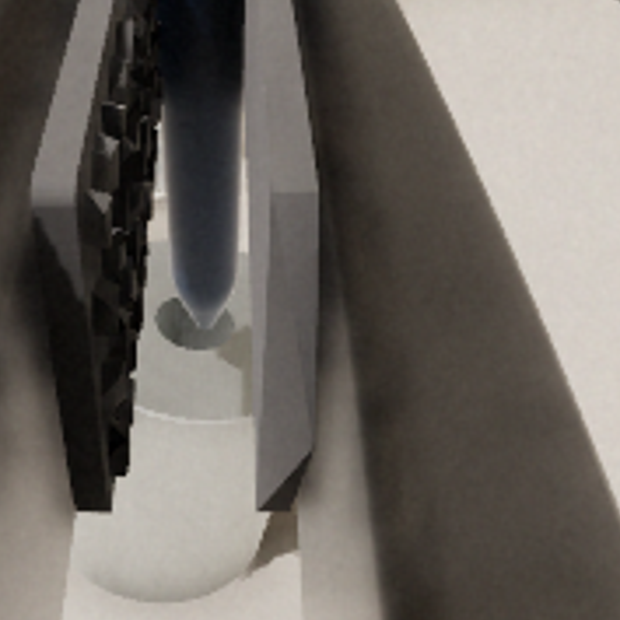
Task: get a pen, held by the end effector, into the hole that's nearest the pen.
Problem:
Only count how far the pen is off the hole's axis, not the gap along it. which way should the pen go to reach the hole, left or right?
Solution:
left

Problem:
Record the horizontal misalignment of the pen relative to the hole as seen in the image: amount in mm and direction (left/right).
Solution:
1.5 mm right

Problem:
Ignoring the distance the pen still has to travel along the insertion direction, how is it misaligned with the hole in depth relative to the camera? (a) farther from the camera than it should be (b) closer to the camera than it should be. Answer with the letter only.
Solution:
b

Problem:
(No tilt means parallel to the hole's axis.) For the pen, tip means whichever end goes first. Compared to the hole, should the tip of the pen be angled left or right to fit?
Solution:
Left.

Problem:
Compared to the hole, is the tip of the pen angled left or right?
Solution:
Right.

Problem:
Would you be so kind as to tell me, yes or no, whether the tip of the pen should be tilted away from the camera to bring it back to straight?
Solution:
No
